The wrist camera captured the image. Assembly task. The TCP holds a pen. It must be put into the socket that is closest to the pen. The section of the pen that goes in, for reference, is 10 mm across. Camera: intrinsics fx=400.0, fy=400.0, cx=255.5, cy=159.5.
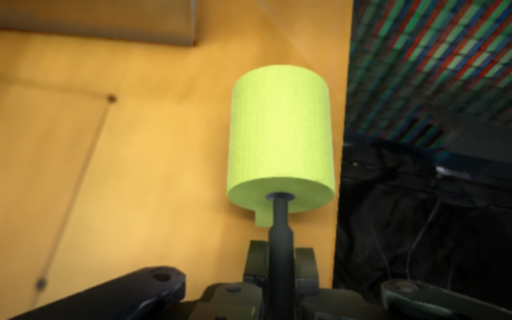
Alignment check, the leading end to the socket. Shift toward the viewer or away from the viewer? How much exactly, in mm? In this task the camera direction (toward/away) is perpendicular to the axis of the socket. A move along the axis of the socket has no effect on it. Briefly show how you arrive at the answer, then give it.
Leading end at (280, 200), socket at (280, 197)
Gap along the axis ≈ 2.3 mm
Pushed straight in, it lands at (280, 195)
Its miss has a component of 1.7 px toward the viewer
Scale that way ≈ 0.84 px/mm
Offset = 1.7 / 0.84 = 2.0 mm
=> 2.0 mm away
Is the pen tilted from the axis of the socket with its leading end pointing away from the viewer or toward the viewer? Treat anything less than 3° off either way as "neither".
neither
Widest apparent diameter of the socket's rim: 28 px
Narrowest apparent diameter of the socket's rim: 9 px
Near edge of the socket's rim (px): (280, 192)
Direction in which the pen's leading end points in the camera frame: [0.02, -0.90, 0.44]
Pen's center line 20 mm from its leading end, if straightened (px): (280, 251)
